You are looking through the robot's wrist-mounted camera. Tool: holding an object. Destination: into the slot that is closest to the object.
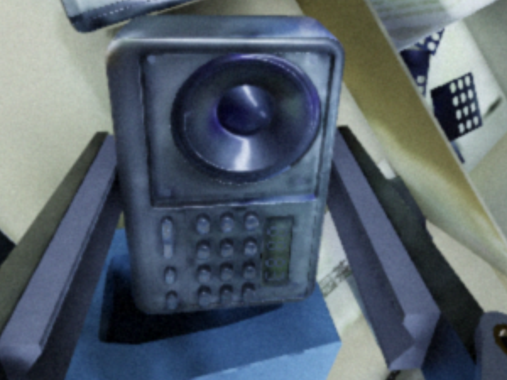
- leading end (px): (225,274)
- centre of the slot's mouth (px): (195,283)
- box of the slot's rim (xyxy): [94, 235, 287, 353]
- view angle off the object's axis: 35°
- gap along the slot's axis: 6 mm
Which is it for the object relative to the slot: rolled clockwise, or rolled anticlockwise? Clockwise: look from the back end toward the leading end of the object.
clockwise
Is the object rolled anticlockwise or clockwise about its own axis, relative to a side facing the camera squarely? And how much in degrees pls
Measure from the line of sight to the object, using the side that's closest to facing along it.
2° anticlockwise
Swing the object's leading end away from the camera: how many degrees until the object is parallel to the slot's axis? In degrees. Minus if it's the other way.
3
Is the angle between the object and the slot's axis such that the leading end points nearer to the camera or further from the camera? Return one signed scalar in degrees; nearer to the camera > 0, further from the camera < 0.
3
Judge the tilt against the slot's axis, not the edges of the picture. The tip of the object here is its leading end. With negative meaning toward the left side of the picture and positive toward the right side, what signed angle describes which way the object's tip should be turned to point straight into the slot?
-7°
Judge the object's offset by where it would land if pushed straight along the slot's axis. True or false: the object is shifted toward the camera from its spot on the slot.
False
